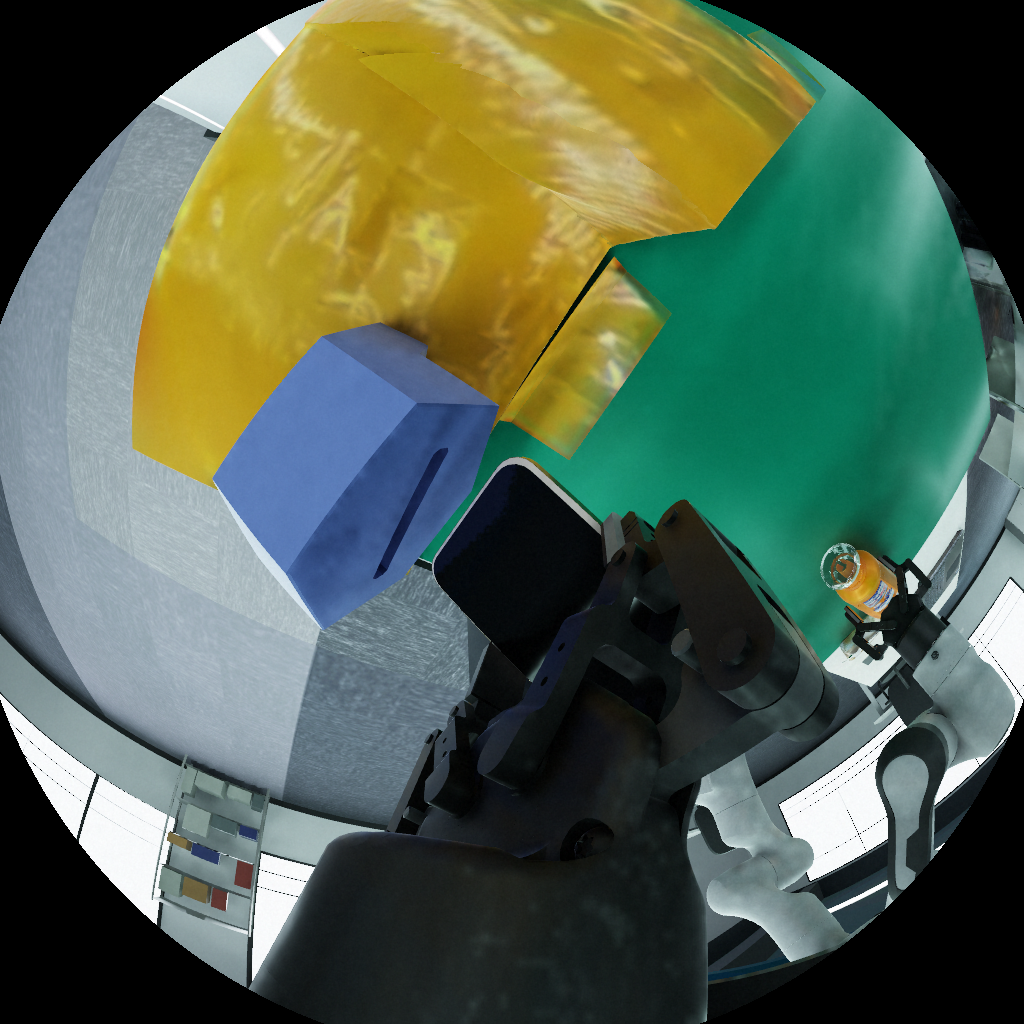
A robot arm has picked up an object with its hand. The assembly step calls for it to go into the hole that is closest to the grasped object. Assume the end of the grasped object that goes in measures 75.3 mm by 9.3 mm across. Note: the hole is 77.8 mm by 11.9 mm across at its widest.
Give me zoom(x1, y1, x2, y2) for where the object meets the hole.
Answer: zoom(240, 240, 670, 670)
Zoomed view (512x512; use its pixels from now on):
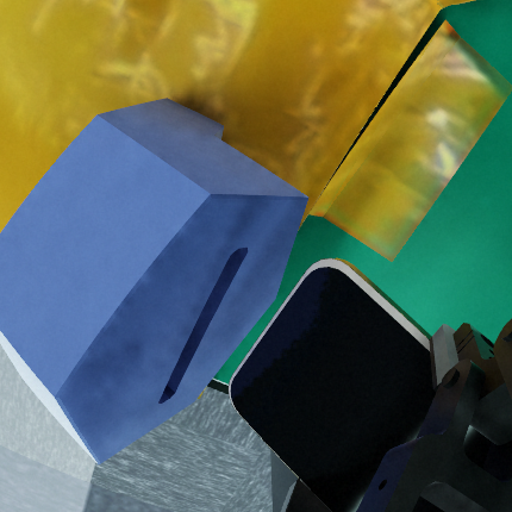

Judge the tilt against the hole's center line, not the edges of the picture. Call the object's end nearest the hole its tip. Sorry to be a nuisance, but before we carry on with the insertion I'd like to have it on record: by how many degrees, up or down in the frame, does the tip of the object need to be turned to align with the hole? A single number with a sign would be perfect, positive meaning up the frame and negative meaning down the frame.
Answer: -7°

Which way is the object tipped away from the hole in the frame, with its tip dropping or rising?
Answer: rising

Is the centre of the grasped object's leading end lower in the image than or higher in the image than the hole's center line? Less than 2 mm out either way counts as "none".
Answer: Higher

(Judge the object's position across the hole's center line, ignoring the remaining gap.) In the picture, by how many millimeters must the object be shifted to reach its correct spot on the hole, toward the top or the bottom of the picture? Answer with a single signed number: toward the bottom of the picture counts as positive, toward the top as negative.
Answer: +19.8 mm

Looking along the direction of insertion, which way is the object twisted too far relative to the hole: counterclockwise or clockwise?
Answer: clockwise

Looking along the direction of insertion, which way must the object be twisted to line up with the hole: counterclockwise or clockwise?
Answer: counterclockwise

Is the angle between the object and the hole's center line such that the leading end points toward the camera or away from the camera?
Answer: Away
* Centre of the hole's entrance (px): (198, 333)
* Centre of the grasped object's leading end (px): (270, 324)
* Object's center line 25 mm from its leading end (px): (316, 371)
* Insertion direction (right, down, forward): [-0.79, -0.60, 0.14]
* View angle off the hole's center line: 70°

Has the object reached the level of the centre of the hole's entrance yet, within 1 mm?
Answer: No
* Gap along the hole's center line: 20.2 mm
